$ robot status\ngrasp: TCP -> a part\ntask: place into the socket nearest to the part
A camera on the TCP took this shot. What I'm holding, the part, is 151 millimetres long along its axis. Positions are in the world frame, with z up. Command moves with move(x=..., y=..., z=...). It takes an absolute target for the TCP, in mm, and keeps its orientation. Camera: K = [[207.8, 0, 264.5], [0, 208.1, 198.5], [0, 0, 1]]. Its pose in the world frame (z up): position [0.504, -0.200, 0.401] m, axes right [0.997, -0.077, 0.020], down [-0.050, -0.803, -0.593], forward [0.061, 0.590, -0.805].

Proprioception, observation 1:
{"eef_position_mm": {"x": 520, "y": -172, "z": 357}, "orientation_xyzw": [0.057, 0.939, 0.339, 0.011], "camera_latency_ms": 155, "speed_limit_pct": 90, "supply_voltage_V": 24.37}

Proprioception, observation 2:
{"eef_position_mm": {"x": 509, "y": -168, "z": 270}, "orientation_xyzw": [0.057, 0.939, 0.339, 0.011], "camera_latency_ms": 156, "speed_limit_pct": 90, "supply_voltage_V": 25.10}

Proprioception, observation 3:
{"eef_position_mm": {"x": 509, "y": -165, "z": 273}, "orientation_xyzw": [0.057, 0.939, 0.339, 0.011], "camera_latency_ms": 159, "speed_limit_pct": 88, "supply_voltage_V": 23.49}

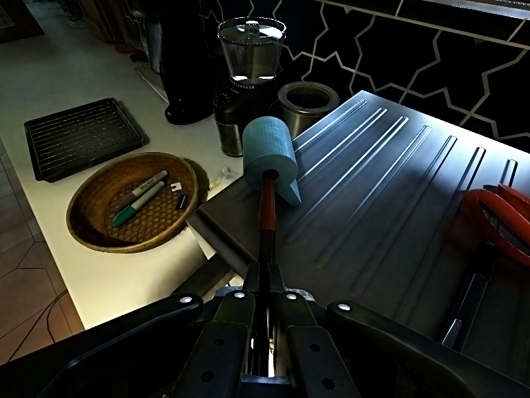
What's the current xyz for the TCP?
{"x": 509, "y": -165, "z": 273}
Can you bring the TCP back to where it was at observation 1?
move(x=520, y=-172, z=357)
